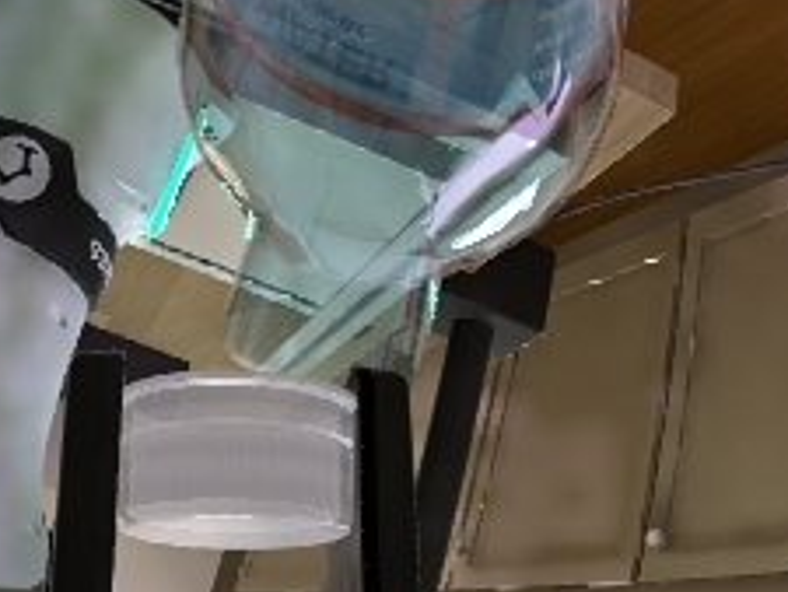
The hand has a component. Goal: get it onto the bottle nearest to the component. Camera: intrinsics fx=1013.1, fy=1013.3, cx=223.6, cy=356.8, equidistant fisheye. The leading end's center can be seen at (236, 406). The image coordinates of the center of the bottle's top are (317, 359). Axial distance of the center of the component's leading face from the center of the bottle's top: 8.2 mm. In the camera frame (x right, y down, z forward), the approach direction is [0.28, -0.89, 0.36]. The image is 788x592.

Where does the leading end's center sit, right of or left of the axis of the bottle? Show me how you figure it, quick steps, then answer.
Leading end at (236, 406), bottle at (317, 359)
Gap along the axis ≈ 8.2 mm
Pushed straight on, it lands at (255, 342)
Its miss has a component of 64.2 px left
Scale that way ≈ 8.48 px/mm
Offset = 64.2 / 8.48 = 7.6 mm
Answer: Left
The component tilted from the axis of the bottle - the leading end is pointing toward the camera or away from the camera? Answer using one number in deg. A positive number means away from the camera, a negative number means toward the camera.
-3
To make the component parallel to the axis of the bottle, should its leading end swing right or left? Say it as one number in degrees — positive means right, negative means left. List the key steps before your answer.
Leading end at (236, 406)
10 mm back along its center line: (234, 491)
If it were straight, that would be at (211, 487)
The difference has a component of 23.3 px right
At about 8.89 px/mm, that's 23.3 / 8.89 = 2.6 mm
Its back end leans asin(2.6 / 10) = 15° that way, so its leading end points left
Answer: +15
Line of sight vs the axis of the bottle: 68°
